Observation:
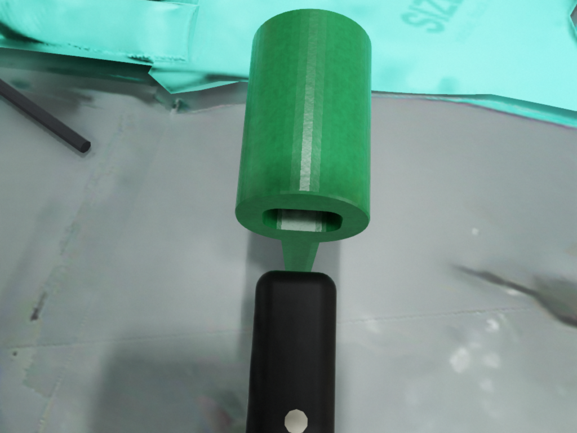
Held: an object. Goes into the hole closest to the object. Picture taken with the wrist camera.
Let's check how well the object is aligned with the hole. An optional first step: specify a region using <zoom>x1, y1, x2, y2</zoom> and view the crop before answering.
<zoom>160, 173, 420, 433</zoom>
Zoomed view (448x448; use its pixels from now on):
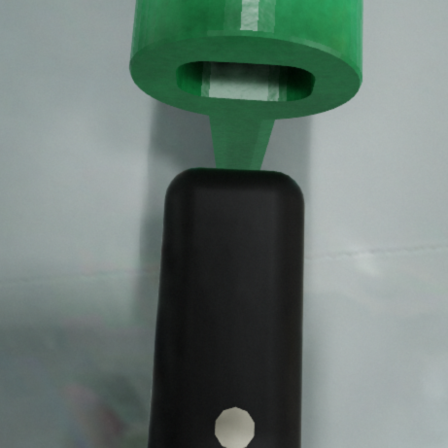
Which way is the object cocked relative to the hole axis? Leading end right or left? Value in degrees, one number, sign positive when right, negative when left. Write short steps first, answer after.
Leading end at [235, 175]
20 mm back along its center line: [228, 339]
If it were straight, that would be at [226, 340]
The difference has a component of 2.4 px right
At about 8.56 px/mm, that's 2.4 / 8.56 = 0.3 mm
Its tail end leans asin(0.3 / 20) = 1° that way, so its leading end points left
Answer: -1
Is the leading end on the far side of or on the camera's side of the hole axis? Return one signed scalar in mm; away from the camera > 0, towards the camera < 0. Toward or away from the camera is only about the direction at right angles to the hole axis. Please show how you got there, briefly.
Leading end at [235, 175], hole at [244, 82]
Gap along the axis ≈ 12.4 mm
Pushed straight in, it lands at [241, 82]
Its miss has a component of 0.3 px away from the camera
Scale that way ≈ 2.8 px/mm
Offset = 0.3 / 2.8 = 0.1 mm
Answer: 0.1
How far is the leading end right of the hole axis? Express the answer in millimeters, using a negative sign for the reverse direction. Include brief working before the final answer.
Leading end at [235, 175], hole at [244, 82]
Gap along the axis ≈ 12.4 mm
Pushed straight in, it lands at [241, 82]
Its miss has a component of 3.8 px left
Scale that way ≈ 7.75 px/mm
Offset = 3.8 / 7.75 = 0.5 mm
Answer: -0.5
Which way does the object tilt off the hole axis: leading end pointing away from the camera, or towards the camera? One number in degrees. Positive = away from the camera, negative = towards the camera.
1
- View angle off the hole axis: 69°
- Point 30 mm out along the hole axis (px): [231, 319]
